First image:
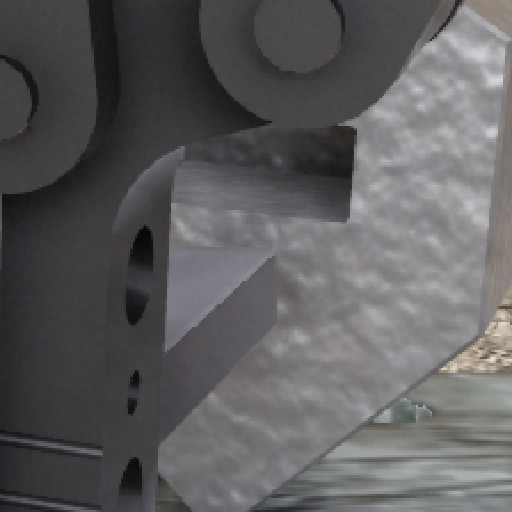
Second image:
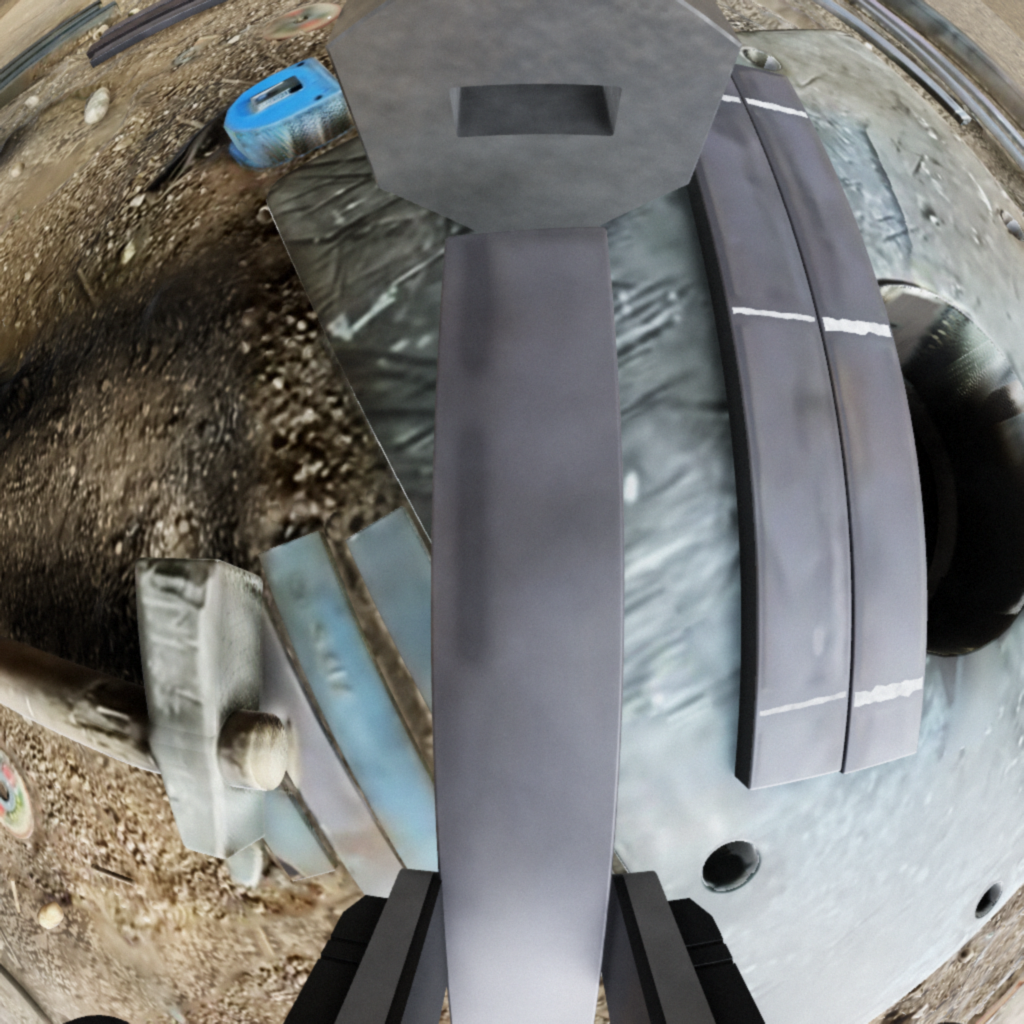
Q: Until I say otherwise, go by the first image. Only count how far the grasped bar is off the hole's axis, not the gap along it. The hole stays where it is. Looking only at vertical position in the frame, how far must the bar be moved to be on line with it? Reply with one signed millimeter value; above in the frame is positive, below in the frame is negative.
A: +9.9 mm
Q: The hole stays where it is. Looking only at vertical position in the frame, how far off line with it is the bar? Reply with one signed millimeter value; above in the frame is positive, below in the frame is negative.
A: -9.9 mm
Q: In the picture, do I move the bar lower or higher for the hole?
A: Move it higher in the picture.
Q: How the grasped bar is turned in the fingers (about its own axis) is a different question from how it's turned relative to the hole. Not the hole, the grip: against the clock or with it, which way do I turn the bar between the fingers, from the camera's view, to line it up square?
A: with
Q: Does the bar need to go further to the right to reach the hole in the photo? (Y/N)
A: Y
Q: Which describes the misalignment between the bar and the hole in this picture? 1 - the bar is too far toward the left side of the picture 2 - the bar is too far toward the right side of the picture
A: 1
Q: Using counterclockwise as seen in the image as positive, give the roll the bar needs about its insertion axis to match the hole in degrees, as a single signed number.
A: -6
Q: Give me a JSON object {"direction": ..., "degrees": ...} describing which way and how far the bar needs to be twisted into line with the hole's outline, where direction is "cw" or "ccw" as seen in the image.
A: {"direction": "cw", "degrees": 6}
